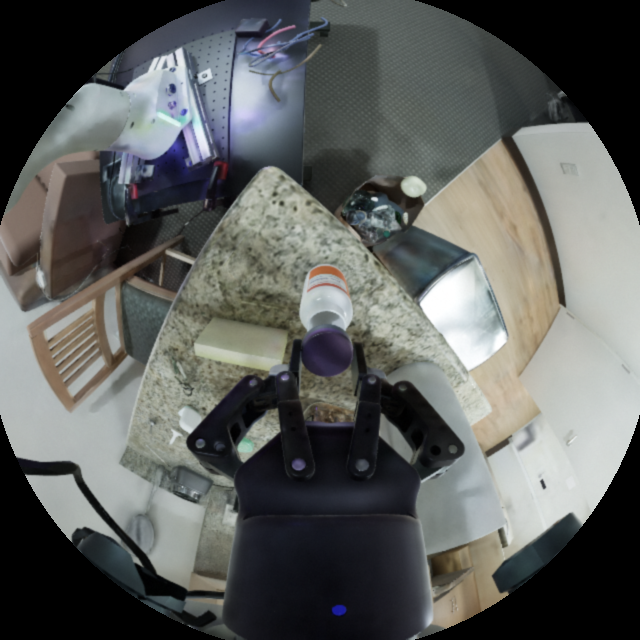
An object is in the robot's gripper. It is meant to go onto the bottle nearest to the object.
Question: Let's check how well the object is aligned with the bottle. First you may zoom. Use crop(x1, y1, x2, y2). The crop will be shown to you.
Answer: crop(290, 280, 390, 380)
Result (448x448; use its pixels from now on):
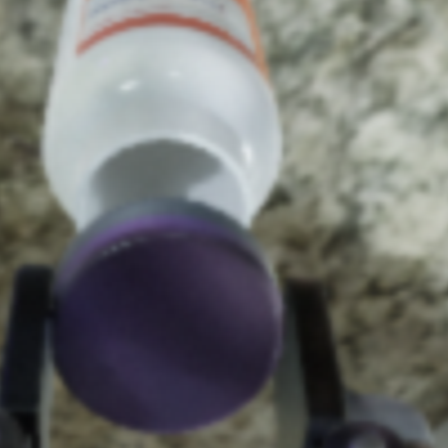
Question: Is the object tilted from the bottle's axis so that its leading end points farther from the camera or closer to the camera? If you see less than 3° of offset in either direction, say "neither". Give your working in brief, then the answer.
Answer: If it were straight, the object would be seen about 38° from end-on
It's seen about 28° from end-on
Its rear end leans 38 - 28 = 10° closer to the camera, so its leading end points farther from the camera
=> Farther
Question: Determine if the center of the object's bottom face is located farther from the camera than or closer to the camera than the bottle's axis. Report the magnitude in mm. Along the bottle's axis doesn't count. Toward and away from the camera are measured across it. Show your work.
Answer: Leading end at (163, 300), bottle at (163, 210)
Gap along the axis ≈ 22.0 mm
Pushed straight on, it lands at (162, 230)
Its miss has a component of 19.4 px farther from the camera
Scale that way ≈ 4.38 px/mm
Offset = 19.4 / 4.38 = 4.4 mm
=> Farther, 4.4 mm
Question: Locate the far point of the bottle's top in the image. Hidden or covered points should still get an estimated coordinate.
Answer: (165, 283)
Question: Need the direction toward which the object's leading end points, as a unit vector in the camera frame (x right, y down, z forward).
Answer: [-0.01, -0.37, 0.93]
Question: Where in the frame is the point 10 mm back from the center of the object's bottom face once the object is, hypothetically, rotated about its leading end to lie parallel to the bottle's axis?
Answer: (164, 337)
